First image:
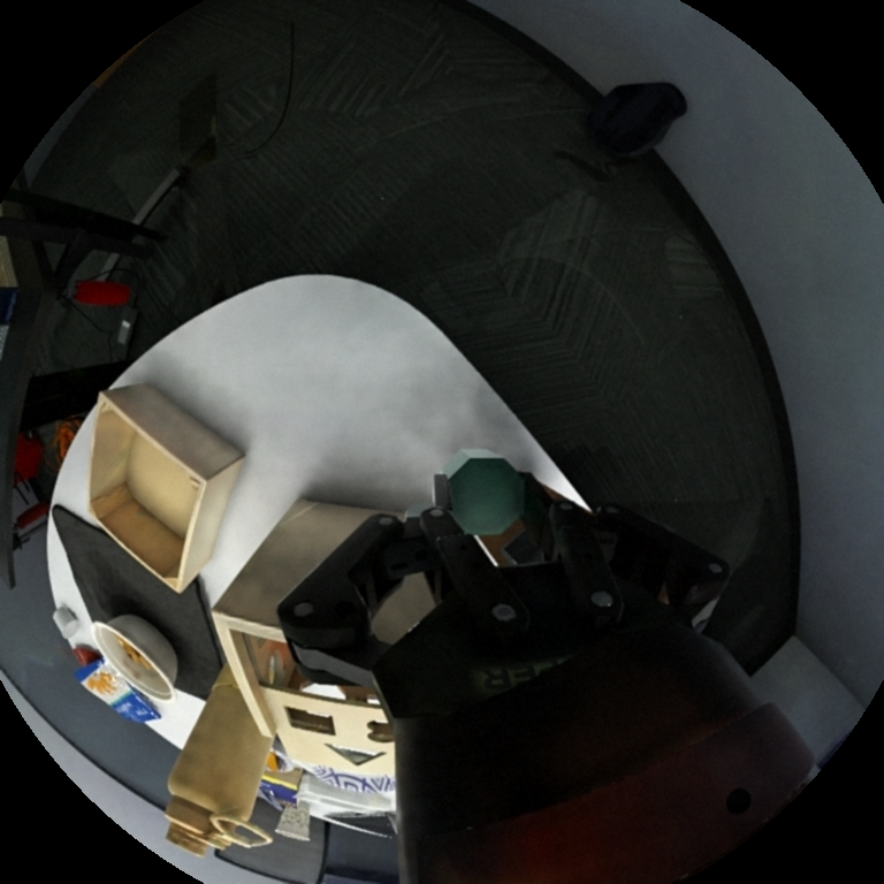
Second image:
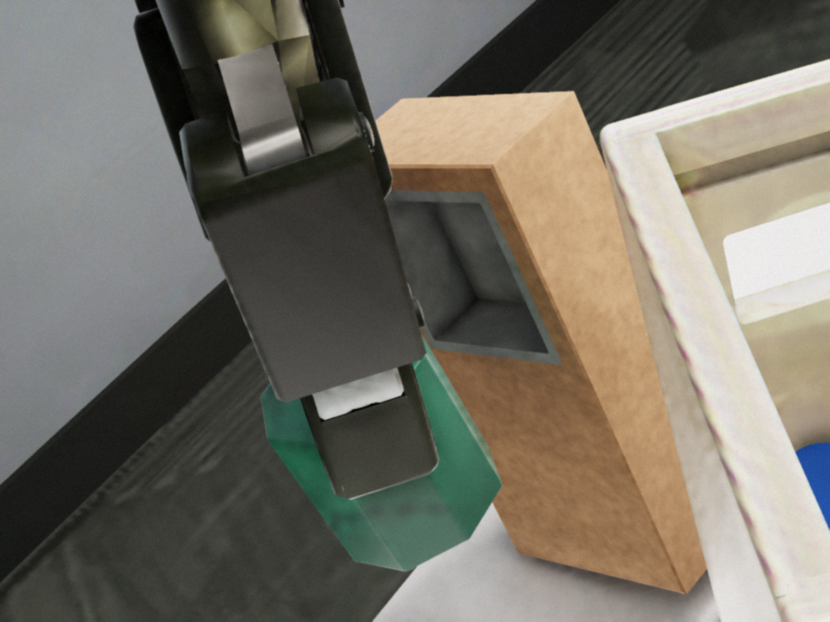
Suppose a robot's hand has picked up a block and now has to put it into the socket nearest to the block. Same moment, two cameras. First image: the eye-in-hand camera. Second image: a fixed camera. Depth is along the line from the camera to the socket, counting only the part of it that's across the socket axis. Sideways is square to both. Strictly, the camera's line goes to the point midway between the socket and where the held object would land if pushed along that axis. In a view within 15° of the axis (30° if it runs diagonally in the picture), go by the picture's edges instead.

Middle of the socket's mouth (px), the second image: (455, 275)
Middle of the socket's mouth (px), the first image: (543, 541)
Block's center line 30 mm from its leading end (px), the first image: (465, 472)
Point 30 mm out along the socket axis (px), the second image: (372, 354)
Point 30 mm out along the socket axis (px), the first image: (514, 503)
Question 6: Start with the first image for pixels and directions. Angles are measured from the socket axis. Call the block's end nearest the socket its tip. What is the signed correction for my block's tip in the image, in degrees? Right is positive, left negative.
-6°
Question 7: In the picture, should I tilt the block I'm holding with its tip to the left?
Yes
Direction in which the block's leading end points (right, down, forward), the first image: [0.69, 0.71, 0.11]
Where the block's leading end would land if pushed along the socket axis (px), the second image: (491, 312)
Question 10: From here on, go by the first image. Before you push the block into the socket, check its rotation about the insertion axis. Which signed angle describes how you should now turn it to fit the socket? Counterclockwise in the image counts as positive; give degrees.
+3°
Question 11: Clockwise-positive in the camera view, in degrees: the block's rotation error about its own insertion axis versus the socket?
3°
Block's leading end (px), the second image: (424, 378)
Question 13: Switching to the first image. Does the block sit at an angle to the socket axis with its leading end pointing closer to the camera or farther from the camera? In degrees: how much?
Closer, 7 degrees
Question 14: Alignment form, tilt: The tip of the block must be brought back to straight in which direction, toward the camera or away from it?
The tip must be brought back 7° away from the camera.
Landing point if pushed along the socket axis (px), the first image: (527, 541)
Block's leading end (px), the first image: (503, 511)
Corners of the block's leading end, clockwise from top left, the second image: (353, 311), (415, 315), (493, 444), (431, 436)
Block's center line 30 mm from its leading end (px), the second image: (353, 479)
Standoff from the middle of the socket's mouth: 25.0 mm
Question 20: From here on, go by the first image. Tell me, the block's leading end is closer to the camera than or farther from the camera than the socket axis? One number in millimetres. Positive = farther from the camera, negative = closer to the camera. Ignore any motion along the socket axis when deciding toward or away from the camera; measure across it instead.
9.3
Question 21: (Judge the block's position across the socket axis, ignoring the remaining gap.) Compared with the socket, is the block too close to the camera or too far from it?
Too far
